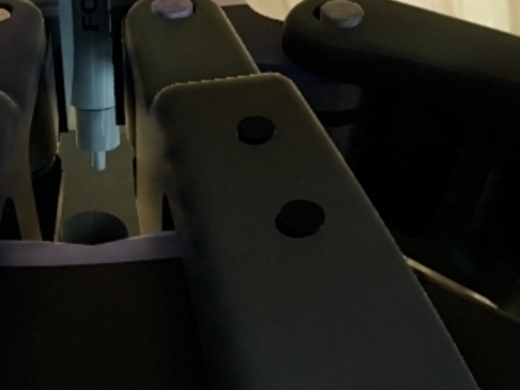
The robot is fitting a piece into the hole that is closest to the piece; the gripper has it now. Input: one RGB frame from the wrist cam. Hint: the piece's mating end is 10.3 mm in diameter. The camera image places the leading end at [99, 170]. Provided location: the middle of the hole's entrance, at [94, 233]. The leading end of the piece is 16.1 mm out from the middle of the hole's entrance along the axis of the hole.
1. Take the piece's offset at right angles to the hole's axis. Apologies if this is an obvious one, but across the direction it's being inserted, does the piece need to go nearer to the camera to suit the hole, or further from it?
nearer
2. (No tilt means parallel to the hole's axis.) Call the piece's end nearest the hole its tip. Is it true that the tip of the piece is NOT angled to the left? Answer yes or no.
yes
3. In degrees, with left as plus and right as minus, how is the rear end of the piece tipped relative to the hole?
+6°
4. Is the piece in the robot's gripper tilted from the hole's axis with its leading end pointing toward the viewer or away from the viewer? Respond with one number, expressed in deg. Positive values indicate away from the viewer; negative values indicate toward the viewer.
-15
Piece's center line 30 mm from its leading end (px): [92, 23]
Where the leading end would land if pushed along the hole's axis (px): [94, 227]
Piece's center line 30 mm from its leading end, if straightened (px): [108, 36]
